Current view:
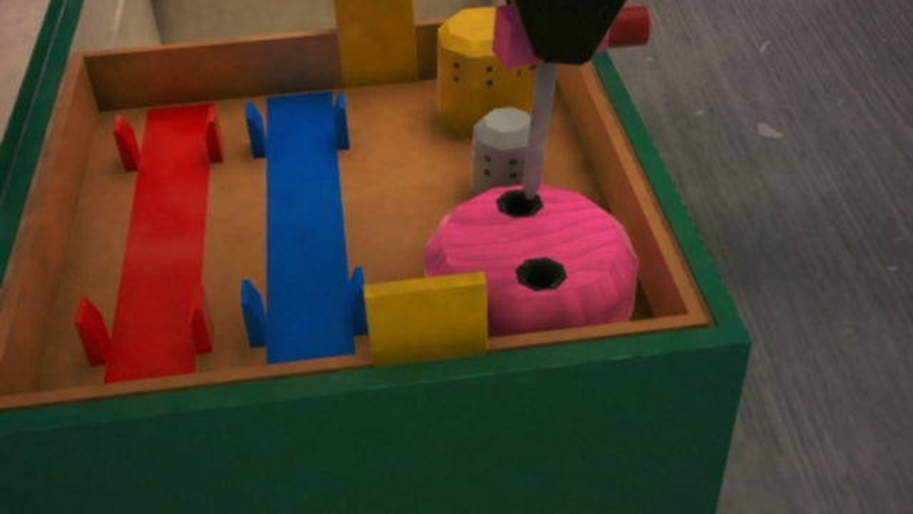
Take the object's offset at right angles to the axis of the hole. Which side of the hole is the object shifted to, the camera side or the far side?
The far side, 0.8 mm.
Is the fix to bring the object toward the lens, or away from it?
Toward the lens, 0.8 mm.
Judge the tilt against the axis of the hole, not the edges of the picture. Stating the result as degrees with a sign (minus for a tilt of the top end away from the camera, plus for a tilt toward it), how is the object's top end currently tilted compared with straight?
+3°
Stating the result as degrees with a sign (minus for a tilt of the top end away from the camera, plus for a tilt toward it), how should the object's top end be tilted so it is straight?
-3°
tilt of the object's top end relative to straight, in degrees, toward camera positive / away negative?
+3°
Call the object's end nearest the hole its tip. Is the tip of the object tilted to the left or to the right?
The tip is tilted to the left.
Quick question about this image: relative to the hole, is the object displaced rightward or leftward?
It's displaced rightward.
